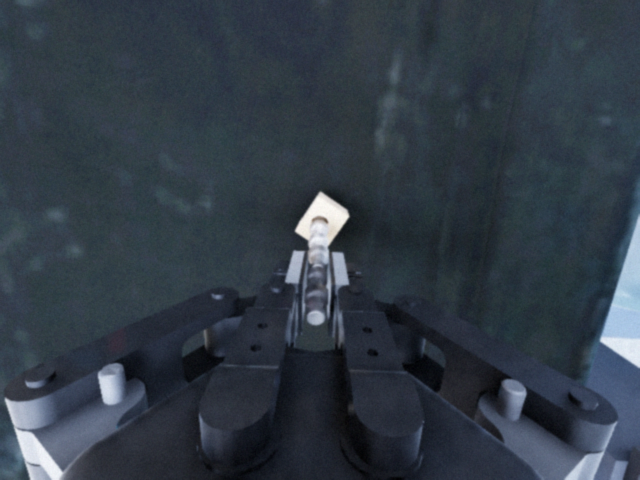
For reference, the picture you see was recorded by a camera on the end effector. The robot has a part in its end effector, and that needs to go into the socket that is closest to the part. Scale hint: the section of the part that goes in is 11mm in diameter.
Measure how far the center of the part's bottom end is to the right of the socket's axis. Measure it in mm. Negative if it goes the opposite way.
0.0
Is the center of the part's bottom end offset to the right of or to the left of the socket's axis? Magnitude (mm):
0.0 mm
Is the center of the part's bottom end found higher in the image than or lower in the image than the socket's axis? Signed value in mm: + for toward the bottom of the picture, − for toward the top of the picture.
0.5
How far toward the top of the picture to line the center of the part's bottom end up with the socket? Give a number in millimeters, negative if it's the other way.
0.5
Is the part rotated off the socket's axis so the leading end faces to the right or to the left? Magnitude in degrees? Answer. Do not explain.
Left, 1°
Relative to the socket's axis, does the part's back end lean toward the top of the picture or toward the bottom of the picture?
Down
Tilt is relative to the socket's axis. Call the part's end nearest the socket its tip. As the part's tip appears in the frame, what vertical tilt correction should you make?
Tip tilted down
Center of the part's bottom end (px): x=319, y=227
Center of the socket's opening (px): x=319, y=225
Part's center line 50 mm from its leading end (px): x=317, y=276
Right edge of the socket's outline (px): x=329, y=225
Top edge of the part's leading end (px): x=319, y=219
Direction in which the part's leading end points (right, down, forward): [0.02, -0.48, 0.88]
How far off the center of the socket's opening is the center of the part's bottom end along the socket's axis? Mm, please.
Hard to tell when looking along the axis: probably 0 to 9 mm. A look from the side would settle it.
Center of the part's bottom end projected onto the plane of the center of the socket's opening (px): x=319, y=226
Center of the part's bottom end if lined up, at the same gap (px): x=319, y=227
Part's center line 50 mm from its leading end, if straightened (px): x=315, y=250
